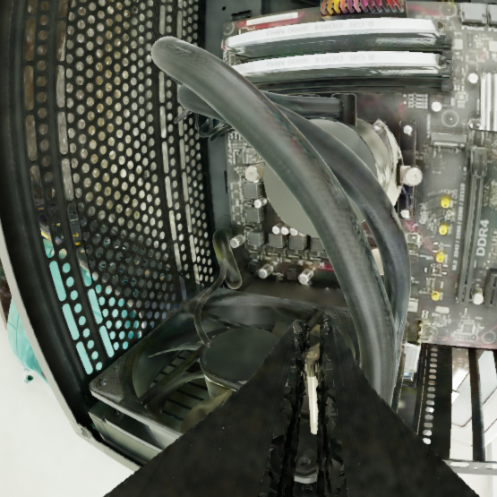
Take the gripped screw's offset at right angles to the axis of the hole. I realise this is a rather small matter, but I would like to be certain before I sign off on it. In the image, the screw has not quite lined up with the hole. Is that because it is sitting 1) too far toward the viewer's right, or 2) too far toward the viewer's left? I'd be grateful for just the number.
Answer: 1

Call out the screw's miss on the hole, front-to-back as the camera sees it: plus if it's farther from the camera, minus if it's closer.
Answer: +7 mm
